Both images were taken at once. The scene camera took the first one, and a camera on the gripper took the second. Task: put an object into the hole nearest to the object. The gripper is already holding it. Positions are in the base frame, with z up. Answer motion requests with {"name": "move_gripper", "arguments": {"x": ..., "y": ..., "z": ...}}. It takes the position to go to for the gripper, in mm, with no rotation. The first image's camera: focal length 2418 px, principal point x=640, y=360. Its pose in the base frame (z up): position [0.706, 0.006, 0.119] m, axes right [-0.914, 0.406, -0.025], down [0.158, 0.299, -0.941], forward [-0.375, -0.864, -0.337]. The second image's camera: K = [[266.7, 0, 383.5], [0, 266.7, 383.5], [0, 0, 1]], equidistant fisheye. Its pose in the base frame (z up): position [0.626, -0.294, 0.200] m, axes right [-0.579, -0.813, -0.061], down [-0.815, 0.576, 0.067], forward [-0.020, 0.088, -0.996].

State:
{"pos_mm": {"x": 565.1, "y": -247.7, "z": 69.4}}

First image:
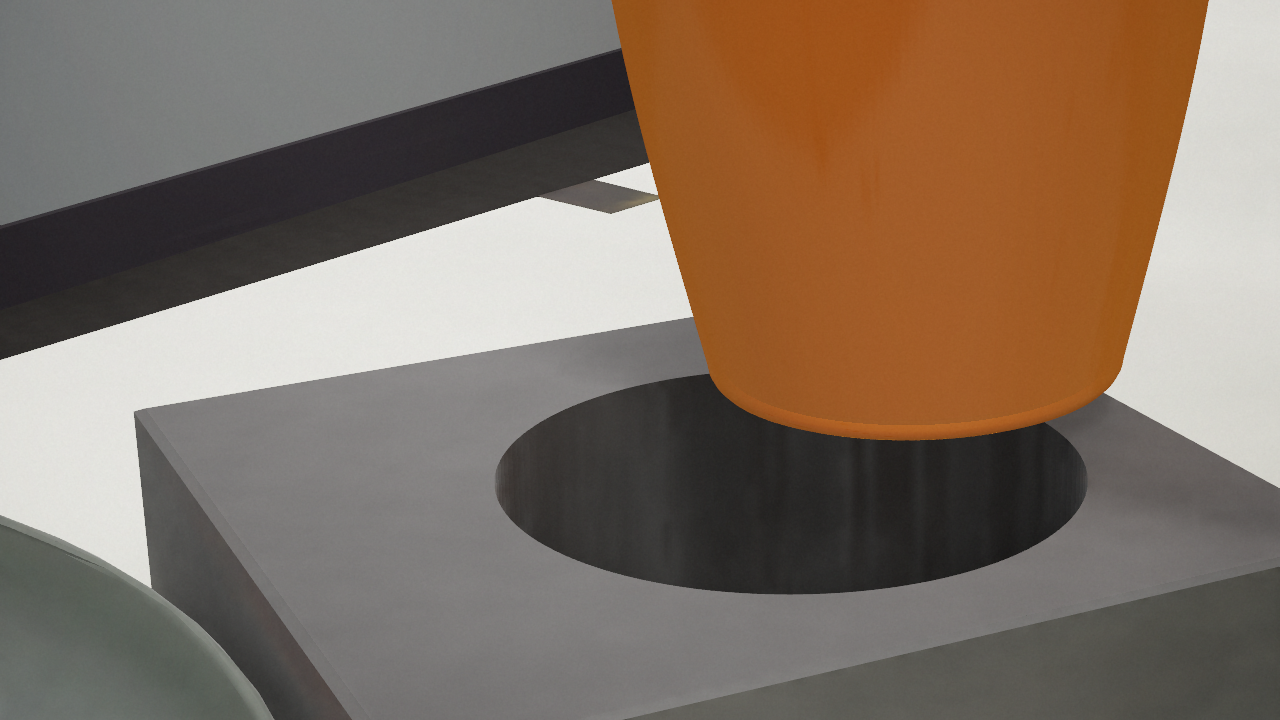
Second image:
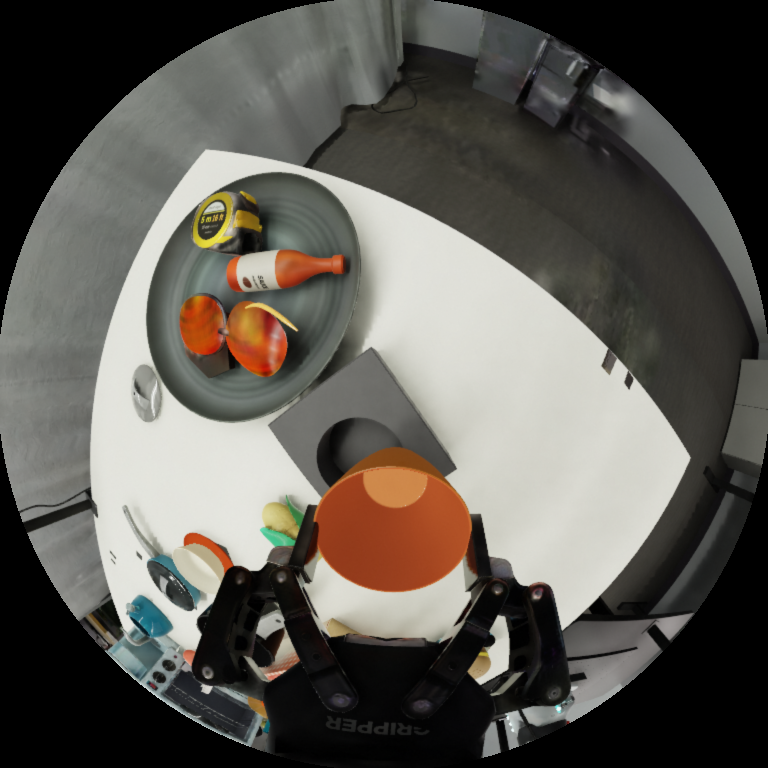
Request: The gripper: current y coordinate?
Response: -247.7
